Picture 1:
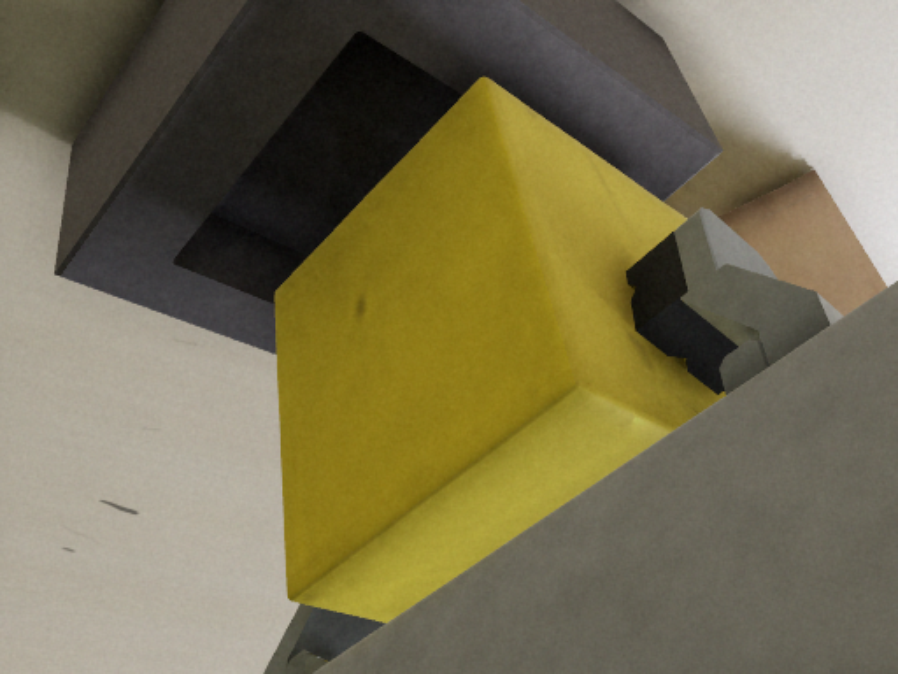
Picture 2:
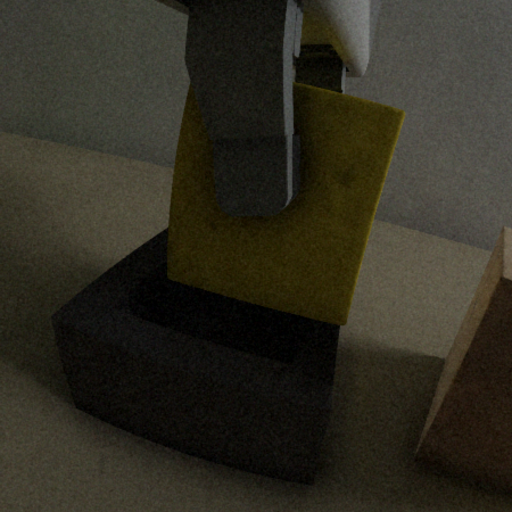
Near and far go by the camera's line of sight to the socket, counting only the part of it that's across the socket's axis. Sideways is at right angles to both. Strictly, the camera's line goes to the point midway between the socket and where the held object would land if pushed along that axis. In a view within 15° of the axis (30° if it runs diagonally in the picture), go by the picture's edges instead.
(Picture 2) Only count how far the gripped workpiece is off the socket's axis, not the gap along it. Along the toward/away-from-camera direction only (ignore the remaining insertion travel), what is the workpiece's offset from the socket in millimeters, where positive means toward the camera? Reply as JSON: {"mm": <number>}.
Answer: {"mm": -5.5}
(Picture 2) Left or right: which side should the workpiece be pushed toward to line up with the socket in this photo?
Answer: left
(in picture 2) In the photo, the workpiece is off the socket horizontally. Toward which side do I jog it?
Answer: The left side
